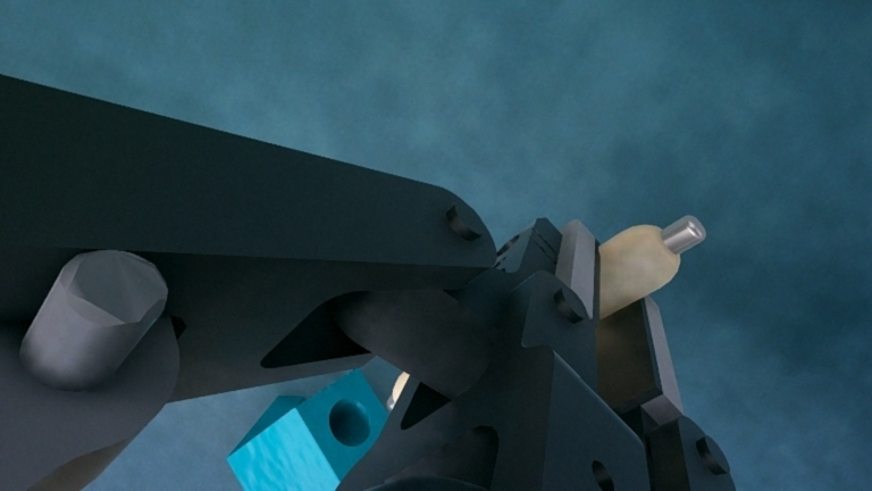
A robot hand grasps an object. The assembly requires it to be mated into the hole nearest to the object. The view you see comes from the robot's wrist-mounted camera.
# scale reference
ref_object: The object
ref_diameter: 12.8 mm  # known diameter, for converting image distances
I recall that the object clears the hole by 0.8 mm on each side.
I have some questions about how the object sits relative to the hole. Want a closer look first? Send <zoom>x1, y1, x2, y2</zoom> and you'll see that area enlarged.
<zoom>280, 350, 420, 490</zoom>
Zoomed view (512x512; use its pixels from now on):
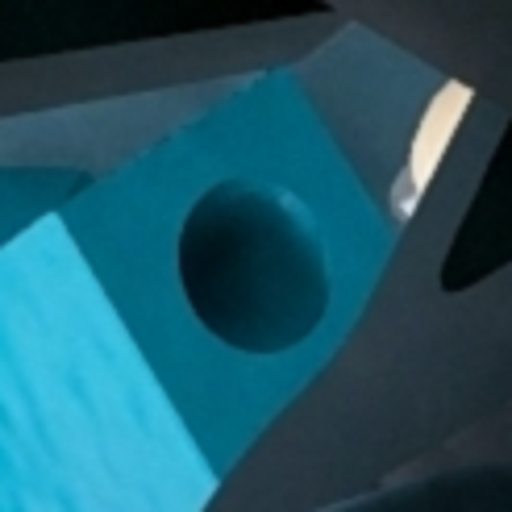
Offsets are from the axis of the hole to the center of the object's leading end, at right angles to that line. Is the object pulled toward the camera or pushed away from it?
pushed
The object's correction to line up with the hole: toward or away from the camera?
Toward
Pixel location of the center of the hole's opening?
(257, 263)
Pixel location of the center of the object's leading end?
(404, 203)
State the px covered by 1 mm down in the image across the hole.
12.4
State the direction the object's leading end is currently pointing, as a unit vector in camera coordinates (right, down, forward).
[-0.61, 0.52, 0.60]
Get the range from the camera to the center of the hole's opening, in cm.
16.3 cm
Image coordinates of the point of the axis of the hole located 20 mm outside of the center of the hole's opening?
(389, 182)
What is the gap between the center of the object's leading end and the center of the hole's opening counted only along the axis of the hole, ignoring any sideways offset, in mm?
12.4
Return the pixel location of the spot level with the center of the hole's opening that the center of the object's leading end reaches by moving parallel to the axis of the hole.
(324, 251)
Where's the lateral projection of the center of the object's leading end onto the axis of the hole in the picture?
(336, 214)
